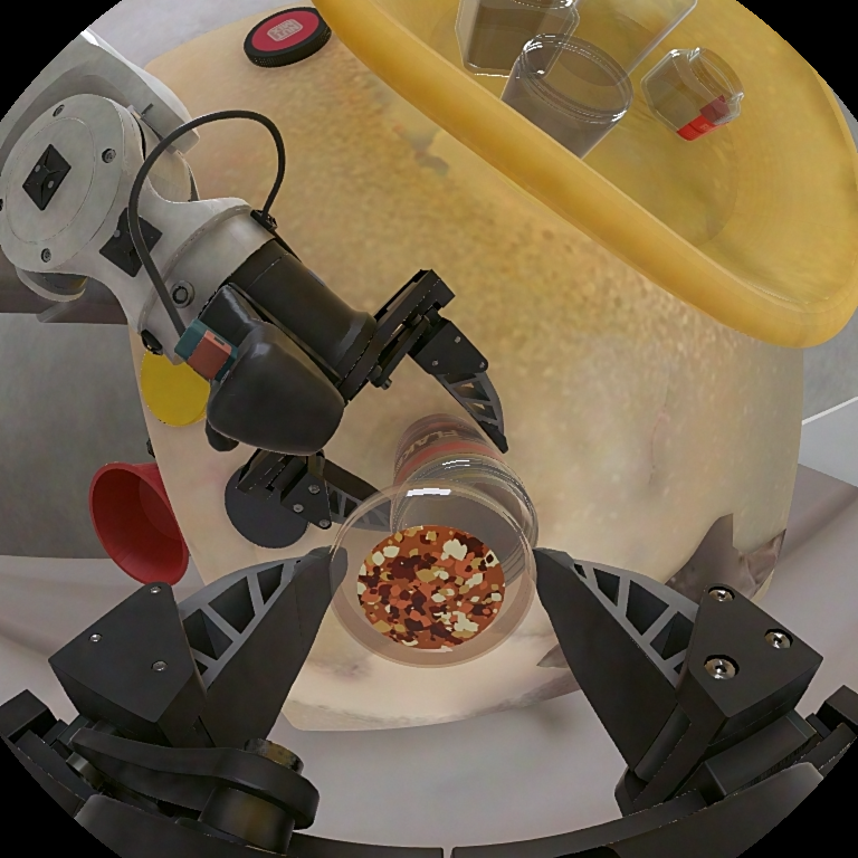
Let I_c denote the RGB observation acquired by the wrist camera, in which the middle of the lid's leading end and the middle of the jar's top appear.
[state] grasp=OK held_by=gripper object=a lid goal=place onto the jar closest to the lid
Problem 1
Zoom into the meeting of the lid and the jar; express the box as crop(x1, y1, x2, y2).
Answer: crop(290, 400, 650, 760)
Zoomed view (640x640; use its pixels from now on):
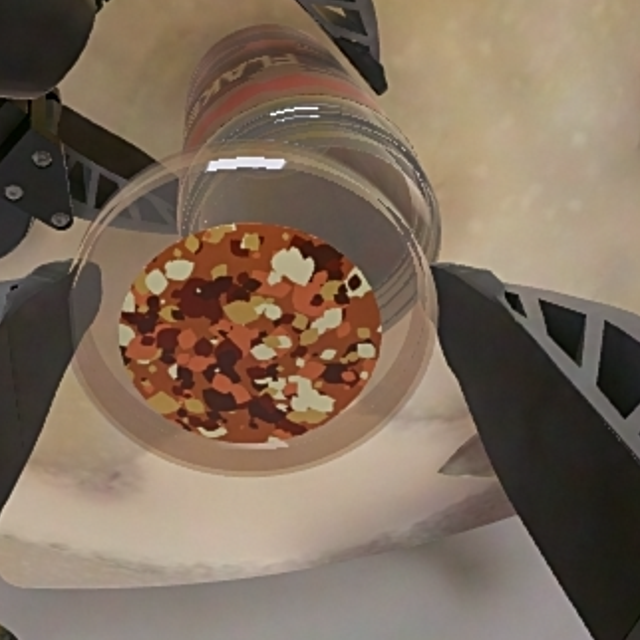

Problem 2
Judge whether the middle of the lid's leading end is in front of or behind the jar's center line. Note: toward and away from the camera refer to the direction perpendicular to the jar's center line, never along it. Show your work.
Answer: Leading end at (249, 310), jar at (319, 259)
Gap along the axis ≈ 24.9 mm
Pushed straight on, it lands at (242, 245)
Its miss has a component of 30.5 px toward the viewer
Scale that way ≈ 3.86 px/mm
Offset = 30.5 / 3.86 = 7.9 mm
=> in front

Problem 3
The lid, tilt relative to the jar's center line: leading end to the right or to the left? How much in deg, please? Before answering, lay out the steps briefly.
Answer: Leading end at (249, 310)
10 mm back along its center line: (250, 338)
If it were straight, that would be at (253, 343)
The difference has a component of 2.0 px to the left
At about 5.91 px/mm, that's 2.0 / 5.91 = 0.3 mm
Its tail end leans asin(0.3 / 10) = 2° that way, so its leading end points to the right
=> 2 deg right

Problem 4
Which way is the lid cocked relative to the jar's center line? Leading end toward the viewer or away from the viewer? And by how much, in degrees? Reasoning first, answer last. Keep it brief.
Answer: If it were straight, the lid would be seen about 35° from end-on
It's seen about 28° from end-on
Its tail end leans 35 - 28 = 7° toward the viewer, so its leading end points away from the viewer
=> 7 deg away

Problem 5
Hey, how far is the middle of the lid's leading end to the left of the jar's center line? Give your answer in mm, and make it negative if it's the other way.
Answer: 15.8

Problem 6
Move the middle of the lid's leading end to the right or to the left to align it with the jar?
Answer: right
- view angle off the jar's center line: 32 deg
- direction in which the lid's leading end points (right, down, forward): [0.00, -0.09, 1.00]
